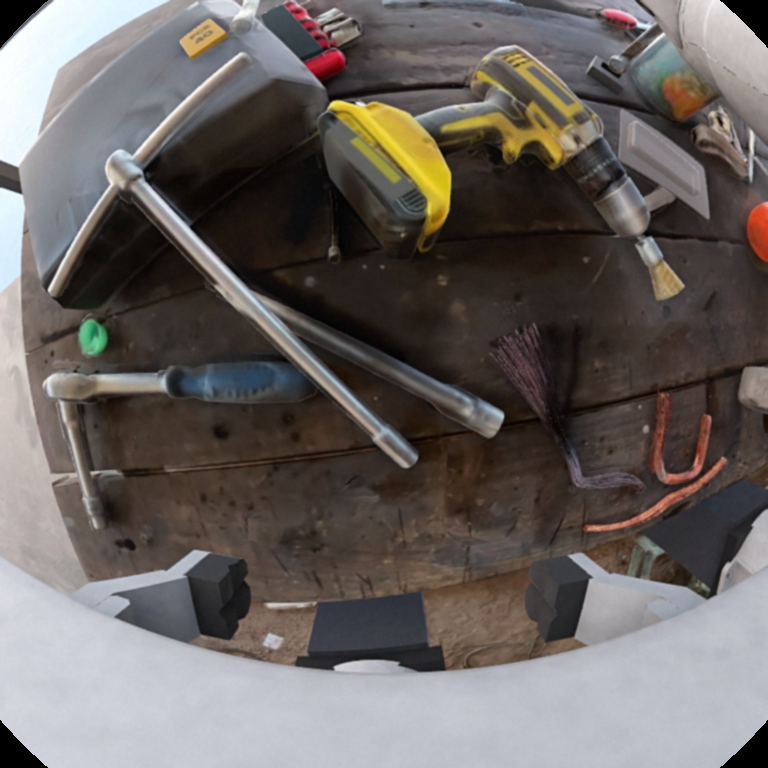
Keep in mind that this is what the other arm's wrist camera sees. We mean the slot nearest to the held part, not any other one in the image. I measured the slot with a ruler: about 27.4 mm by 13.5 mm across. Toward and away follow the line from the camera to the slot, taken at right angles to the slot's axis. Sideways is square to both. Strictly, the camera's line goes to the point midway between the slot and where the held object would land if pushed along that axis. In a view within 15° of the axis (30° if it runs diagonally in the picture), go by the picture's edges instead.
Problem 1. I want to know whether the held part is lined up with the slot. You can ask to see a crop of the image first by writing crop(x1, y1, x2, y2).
crop(560, 10, 660, 110)
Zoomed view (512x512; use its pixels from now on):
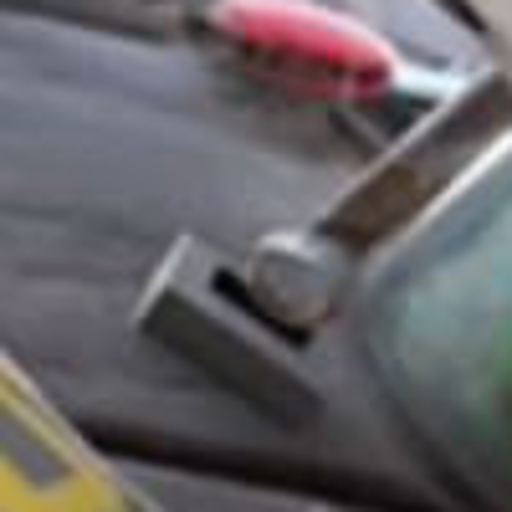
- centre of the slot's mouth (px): x=263, y=310
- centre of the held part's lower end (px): x=269, y=304
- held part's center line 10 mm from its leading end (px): x=294, y=283
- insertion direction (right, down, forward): [0.00, -0.12, 0.99]
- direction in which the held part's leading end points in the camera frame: [-0.07, -0.16, 0.98]
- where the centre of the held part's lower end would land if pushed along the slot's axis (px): x=263, y=311
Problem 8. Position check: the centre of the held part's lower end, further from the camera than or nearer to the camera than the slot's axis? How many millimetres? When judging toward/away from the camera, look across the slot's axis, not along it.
Hard to tell from this view: probably between 10.0 mm nearer and 1.0 mm further. I'd look again from closer, or from another side.
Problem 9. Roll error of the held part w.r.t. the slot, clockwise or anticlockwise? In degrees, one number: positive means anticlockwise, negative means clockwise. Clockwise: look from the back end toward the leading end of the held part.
-1
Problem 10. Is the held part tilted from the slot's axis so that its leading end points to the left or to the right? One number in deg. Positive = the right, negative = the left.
-5
